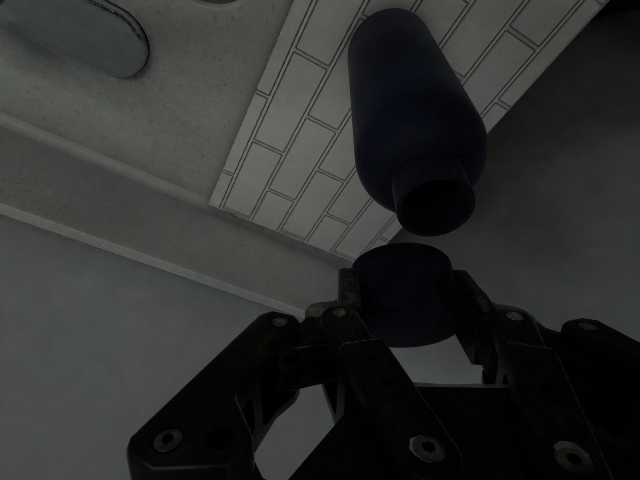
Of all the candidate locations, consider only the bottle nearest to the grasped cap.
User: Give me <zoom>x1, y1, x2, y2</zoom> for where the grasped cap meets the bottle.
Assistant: <zoom>260, 100, 500, 340</zoom>
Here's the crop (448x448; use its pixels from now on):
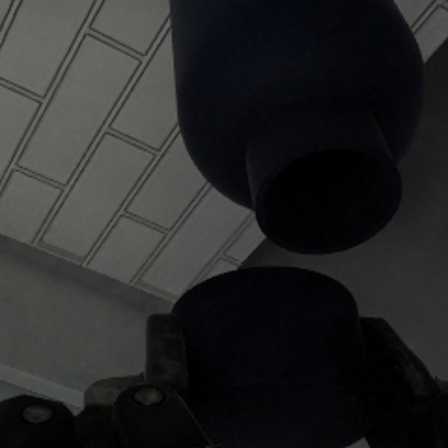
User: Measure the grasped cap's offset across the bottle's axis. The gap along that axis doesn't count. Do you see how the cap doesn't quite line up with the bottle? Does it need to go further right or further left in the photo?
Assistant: It needs to go further right.
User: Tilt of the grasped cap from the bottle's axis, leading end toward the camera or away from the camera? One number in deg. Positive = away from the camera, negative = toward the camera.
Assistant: -10.6
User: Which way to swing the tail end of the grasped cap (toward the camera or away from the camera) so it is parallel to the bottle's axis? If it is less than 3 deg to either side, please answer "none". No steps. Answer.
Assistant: Toward
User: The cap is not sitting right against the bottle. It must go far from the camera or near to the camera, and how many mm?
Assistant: Near to the camera, by 2.1 mm.
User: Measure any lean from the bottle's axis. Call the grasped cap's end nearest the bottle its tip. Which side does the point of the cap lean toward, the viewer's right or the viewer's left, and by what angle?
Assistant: The viewer's right, 3.7°
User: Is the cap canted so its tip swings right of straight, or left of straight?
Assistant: Right
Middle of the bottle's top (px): (327, 202)
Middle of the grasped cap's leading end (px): (261, 316)
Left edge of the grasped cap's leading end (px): (171, 329)
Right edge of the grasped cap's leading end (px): (356, 302)
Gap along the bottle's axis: 31.6 mm
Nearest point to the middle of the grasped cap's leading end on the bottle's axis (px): (354, 291)
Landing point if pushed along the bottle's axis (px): (246, 227)
